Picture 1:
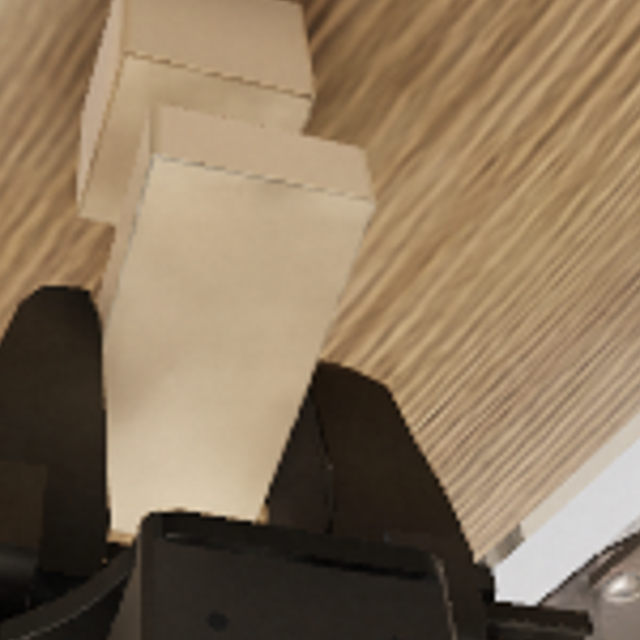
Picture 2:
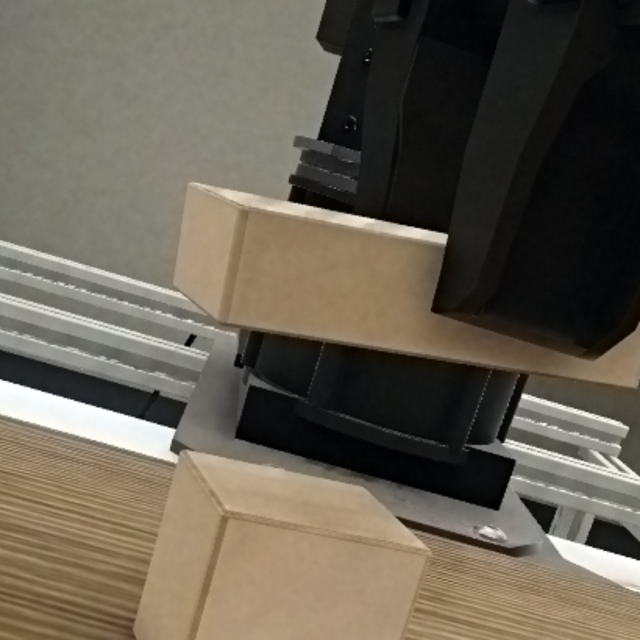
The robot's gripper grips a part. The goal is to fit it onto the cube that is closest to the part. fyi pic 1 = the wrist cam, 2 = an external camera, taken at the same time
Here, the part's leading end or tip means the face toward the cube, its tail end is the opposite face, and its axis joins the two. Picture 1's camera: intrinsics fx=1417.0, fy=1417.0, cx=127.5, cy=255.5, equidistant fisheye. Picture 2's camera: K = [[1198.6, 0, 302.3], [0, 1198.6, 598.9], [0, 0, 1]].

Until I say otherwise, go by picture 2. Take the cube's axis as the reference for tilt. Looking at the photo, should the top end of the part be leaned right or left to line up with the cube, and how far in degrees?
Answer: Right, 5°

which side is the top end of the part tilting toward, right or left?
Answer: left

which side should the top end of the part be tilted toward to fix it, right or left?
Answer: right

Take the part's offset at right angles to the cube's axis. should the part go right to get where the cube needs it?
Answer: no

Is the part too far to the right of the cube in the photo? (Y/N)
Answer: Y

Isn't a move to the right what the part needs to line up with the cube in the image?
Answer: No

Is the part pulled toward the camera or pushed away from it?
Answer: pushed

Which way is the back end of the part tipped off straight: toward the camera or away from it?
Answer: The back end is tipped toward the camera.

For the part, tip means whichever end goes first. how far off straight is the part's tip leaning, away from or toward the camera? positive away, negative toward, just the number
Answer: +2°
